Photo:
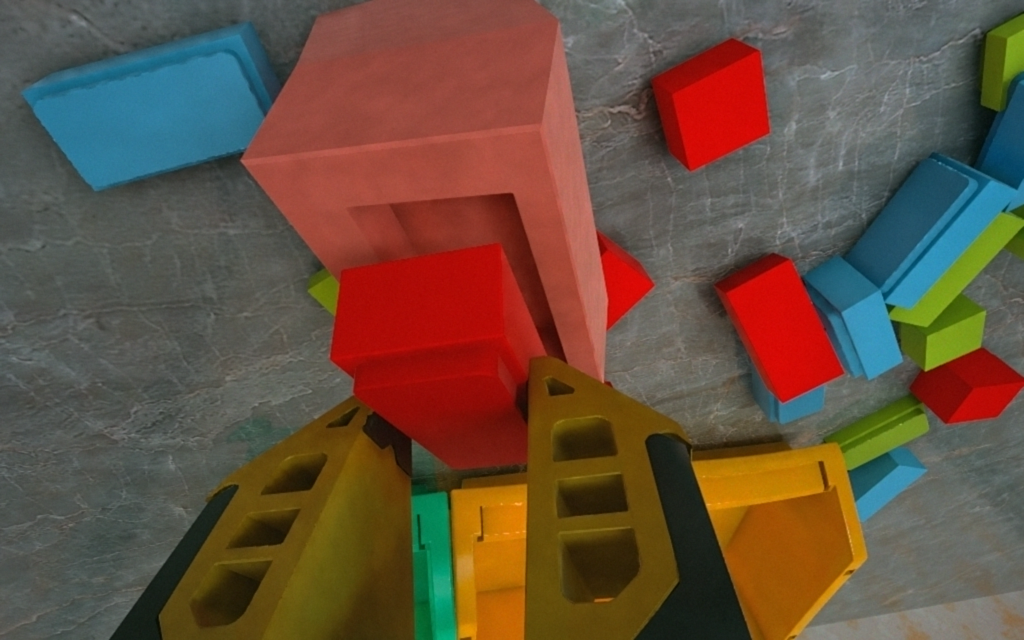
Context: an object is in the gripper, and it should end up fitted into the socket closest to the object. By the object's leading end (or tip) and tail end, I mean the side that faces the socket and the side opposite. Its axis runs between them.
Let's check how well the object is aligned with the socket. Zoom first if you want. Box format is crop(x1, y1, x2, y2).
crop(220, 10, 730, 520)
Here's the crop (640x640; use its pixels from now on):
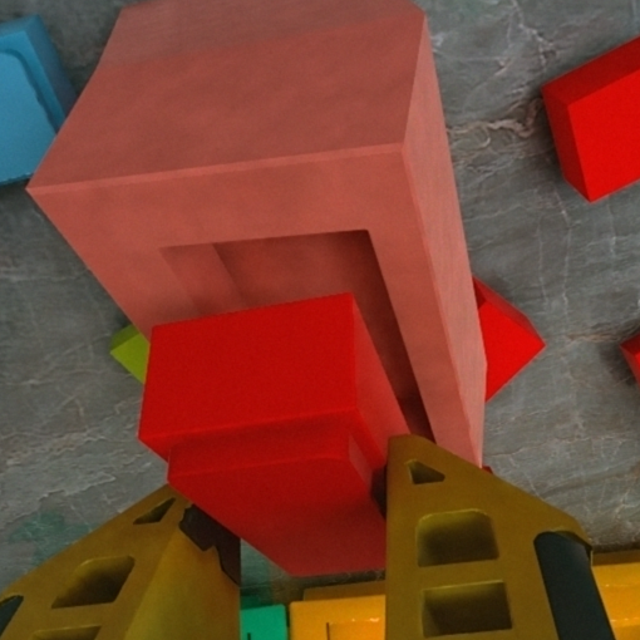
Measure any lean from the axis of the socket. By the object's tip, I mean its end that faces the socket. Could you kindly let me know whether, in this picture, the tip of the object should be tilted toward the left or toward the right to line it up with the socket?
The tip should be tilted toward the right.
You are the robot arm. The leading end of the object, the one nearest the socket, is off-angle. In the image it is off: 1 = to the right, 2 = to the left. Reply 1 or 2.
2
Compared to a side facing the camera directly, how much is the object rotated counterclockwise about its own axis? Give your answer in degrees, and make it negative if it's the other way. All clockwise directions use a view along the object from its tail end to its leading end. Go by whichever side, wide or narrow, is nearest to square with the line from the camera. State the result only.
17.0
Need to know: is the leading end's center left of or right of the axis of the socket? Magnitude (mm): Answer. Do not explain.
0.0 mm
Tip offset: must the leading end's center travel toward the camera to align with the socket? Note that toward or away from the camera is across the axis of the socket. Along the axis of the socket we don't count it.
no
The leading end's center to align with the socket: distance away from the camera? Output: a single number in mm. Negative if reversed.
3.7
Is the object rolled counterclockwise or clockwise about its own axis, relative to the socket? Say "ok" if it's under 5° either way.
ok
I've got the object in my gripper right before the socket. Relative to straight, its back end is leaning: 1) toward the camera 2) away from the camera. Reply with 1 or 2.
2
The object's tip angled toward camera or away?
toward
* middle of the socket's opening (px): (320,364)
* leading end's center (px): (311,404)
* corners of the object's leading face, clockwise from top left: (151,325), (351,290), (421,459), (286,476)
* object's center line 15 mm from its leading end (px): (311,479)
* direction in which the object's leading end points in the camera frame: [-0.04, -0.87, 0.49]
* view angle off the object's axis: 62.1°
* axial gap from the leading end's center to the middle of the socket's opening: 12.0 mm
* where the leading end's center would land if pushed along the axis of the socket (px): (322,353)
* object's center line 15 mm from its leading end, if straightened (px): (296,476)
